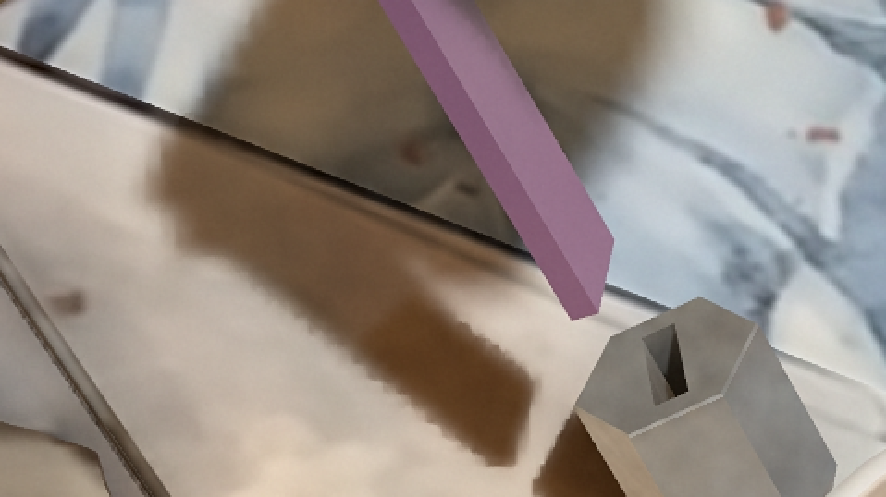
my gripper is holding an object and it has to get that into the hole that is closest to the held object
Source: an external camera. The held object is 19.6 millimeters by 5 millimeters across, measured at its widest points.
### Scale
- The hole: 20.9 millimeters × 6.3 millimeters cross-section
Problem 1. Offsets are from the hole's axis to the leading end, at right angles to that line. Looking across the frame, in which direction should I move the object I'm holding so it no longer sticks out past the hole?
To the right.
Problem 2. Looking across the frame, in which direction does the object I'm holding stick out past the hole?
To the left.
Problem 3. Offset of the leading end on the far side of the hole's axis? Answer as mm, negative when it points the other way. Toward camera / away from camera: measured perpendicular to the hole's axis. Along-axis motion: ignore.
-7
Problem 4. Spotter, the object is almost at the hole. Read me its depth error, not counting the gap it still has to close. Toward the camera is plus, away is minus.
+7 mm
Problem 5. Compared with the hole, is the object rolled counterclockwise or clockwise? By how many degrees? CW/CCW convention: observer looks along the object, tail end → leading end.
Clockwise, 15 deg
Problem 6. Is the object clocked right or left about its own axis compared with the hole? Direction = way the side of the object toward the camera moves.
Left
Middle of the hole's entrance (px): (664, 364)
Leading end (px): (593, 280)
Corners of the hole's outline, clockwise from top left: (641, 338), (674, 323), (688, 391), (654, 406)
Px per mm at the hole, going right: 5.9
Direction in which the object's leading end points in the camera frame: [0.44, 0.73, 0.52]
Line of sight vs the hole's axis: 57 deg
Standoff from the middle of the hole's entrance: 26 mm
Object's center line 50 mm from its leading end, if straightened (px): (458, 49)
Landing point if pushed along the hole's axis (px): (660, 394)
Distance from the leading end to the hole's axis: 8 mm
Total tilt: 0 deg
